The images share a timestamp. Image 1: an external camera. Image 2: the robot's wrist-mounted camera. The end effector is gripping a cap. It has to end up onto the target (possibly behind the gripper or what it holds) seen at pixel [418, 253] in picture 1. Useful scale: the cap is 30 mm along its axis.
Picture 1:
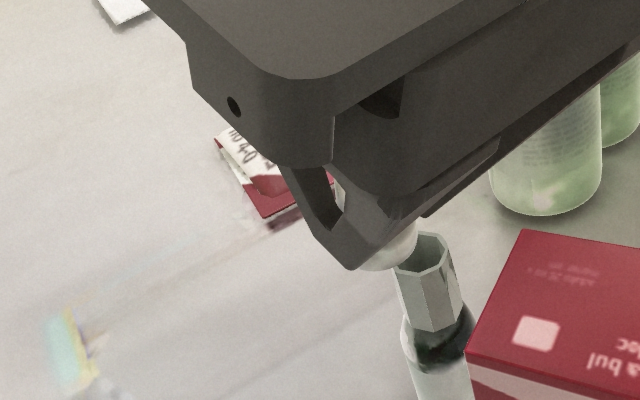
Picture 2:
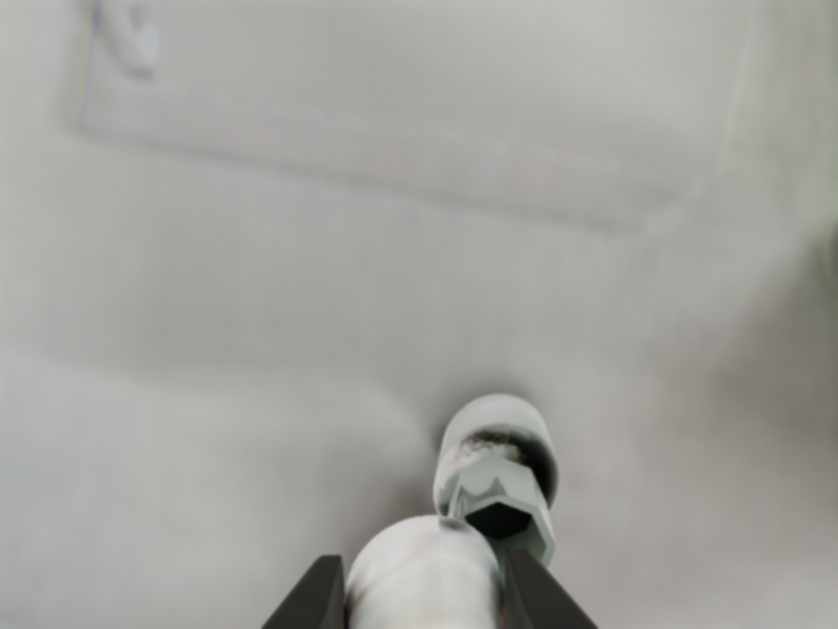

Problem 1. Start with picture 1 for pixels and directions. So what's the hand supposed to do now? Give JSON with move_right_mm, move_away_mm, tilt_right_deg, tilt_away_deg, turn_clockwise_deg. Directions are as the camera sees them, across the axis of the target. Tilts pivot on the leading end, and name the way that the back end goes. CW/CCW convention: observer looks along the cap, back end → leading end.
{"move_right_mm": 9.2, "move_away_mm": 6.2, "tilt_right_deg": -7, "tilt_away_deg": 1, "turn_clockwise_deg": 0}
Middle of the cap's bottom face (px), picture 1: [378, 240]
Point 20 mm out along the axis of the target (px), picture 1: [403, 198]
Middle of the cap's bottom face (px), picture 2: [422, 583]
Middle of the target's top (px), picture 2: [499, 547]
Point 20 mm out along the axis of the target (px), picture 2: [501, 600]
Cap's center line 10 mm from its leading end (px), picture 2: [424, 620]
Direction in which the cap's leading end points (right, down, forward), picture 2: [-0.02, -0.16, 0.99]
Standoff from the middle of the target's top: 14.1 mm
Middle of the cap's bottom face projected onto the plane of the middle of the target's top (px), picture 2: [429, 548]
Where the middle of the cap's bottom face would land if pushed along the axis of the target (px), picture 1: [389, 278]
